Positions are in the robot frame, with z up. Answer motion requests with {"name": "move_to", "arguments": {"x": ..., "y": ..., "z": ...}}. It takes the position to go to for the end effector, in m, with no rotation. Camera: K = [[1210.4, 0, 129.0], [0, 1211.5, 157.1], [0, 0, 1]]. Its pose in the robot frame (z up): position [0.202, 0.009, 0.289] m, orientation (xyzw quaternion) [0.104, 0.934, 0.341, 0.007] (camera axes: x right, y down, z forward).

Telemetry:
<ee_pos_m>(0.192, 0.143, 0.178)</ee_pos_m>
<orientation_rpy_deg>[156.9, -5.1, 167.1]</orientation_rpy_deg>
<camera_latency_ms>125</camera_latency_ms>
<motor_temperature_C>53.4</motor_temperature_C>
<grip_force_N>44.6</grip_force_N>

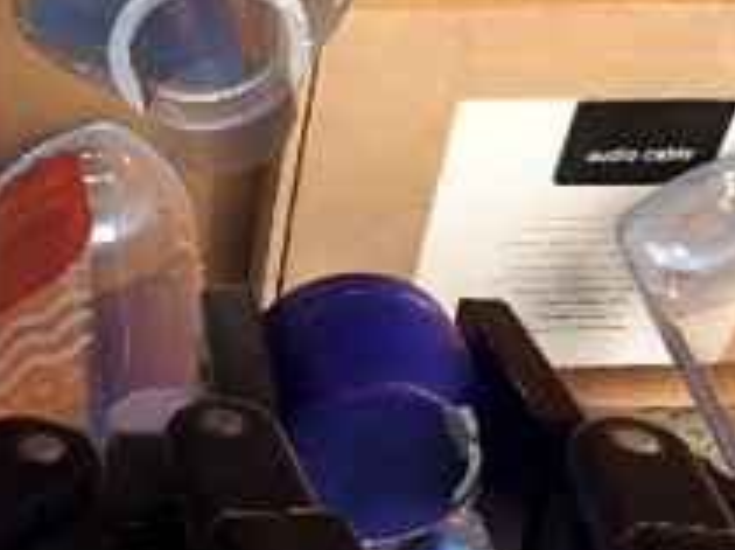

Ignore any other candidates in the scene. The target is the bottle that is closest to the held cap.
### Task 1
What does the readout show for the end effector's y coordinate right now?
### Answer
0.143

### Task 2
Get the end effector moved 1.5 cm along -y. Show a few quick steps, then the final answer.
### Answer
Now at (0.192, 0.143, 0.178)
Move by (0.000, -0.015, 0.000)
x: 0.192 + 0.000 = 0.192
y: 0.143 - 0.015 = 0.128
z: 0.178 + 0.000 = 0.178
Answer: {"name": "move_to", "arguments": {"x": 0.192, "y": 0.128, "z": 0.178}}

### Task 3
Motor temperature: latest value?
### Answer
53.4 C
